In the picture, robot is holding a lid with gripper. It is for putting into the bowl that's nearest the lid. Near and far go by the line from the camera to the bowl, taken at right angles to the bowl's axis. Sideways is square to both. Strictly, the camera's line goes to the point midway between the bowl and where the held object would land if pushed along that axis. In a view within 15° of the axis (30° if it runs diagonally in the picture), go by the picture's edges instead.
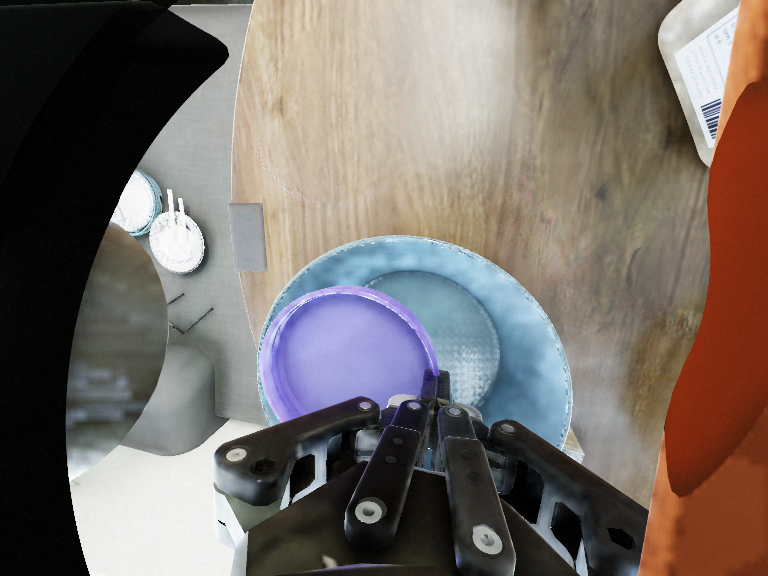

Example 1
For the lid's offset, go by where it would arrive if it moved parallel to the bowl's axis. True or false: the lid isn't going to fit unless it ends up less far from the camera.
False
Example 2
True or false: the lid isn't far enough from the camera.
True
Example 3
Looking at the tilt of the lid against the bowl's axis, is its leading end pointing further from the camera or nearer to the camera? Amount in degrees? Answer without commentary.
0°
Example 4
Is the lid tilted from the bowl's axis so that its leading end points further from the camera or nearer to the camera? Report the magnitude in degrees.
0°
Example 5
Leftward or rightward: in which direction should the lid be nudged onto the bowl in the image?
Rightward
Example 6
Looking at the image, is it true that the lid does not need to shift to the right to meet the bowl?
No
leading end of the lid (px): [353, 367]
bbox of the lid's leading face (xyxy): [276, 284, 438, 441]
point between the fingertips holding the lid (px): [435, 386]
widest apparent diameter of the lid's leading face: 168 px
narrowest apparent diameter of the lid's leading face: 149 px
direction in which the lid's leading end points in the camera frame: [0.21, -0.21, 0.96]
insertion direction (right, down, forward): [0.21, -0.21, 0.96]
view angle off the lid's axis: 30°
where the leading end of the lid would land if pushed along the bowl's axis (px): [355, 364]
